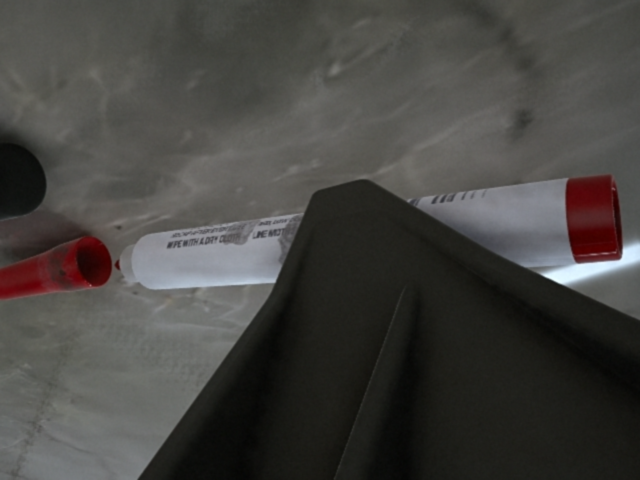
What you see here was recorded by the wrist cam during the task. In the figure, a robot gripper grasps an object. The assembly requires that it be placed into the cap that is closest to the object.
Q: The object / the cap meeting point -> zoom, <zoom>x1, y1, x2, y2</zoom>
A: <zoom>50, 170, 270, 390</zoom>
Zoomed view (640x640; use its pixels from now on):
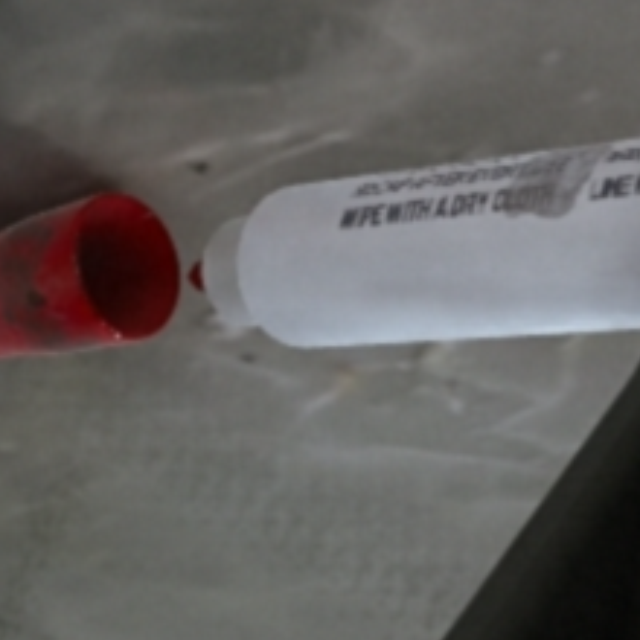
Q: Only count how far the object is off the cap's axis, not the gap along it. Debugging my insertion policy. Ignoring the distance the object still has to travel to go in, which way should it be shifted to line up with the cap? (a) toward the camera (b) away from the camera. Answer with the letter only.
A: b
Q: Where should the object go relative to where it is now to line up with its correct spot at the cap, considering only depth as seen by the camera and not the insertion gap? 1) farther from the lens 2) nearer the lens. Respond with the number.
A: 1
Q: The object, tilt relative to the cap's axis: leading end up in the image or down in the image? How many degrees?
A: 5.2 degrees up
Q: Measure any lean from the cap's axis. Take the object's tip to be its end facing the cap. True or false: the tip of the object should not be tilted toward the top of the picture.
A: True
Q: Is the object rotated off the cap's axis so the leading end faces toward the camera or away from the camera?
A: away
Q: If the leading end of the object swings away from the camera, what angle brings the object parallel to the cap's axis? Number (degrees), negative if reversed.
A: -13.8
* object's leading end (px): (190, 277)
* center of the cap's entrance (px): (129, 265)
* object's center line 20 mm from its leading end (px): (343, 262)
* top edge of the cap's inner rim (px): (111, 198)
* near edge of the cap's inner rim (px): (79, 277)
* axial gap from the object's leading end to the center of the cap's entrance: 7 mm
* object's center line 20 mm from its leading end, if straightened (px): (375, 231)
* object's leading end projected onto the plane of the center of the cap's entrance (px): (130, 292)
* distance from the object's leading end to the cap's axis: 3 mm
